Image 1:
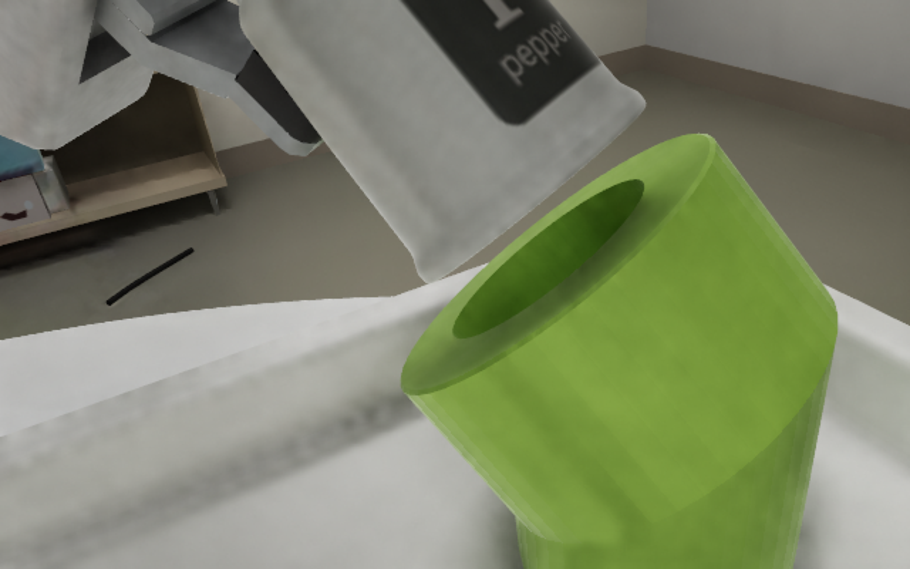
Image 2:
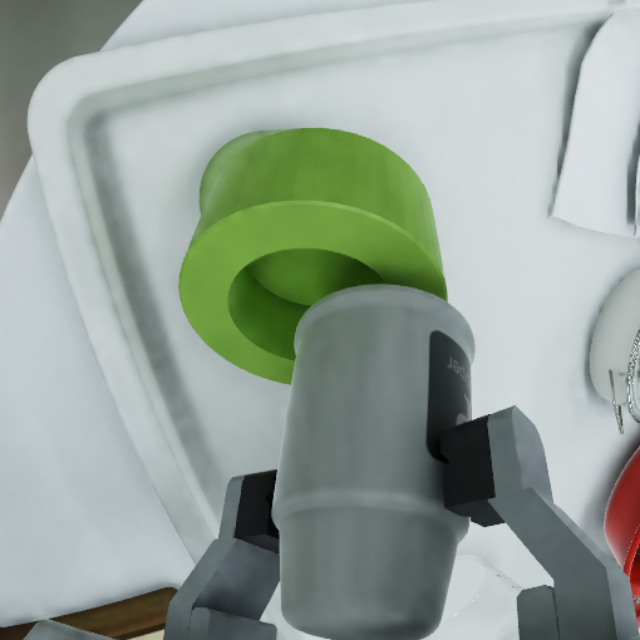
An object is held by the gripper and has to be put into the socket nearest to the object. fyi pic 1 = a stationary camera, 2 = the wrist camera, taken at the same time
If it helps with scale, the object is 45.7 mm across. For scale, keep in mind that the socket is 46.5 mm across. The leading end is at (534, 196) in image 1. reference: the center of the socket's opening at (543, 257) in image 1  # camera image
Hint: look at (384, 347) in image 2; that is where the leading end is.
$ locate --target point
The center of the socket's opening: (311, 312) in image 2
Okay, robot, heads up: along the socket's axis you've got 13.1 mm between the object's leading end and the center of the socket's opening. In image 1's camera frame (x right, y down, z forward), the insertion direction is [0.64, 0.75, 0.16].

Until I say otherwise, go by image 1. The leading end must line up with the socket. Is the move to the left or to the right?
left
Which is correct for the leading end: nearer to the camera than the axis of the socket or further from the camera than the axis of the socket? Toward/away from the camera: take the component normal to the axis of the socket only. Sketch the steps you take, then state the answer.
Image 1: leading end at (534, 196), socket at (543, 257)
Image 2: leading end at (384, 347), socket at (311, 312)
Let g be the gap along the axis, d the offset away from image 1's camera, and s the offset to the right in image 1
s ≈ 5.4 mm
In image 1 it looks 8.8 mm out along the axis: 0.98 g + 0.21 d = 8.8
In image 2 it looks 19.4 mm across the axis (right is positive): -0.99 d + 0.11 s = 19.4
Solving: g = 13.1 mm, d = -19.0 mm
Answer: nearer
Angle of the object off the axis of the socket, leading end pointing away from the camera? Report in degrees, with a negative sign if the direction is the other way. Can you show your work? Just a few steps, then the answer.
If it were straight, the object would be seen about 82° from end-on
It's seen about 87° from end-on
Its back end leans 87 - 82 = 5° further from the camera, so its leading end points nearer to the camera
Answer: -5
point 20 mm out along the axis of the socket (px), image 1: (478, 177)
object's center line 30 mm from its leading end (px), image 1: (417, 53)
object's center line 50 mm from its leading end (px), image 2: (369, 530)
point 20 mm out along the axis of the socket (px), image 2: (305, 369)
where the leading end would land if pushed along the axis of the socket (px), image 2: (383, 310)
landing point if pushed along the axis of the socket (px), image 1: (582, 256)
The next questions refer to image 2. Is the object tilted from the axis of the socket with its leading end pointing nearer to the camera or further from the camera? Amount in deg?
further, 1°
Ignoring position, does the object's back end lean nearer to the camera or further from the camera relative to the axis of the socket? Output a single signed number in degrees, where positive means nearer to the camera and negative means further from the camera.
1
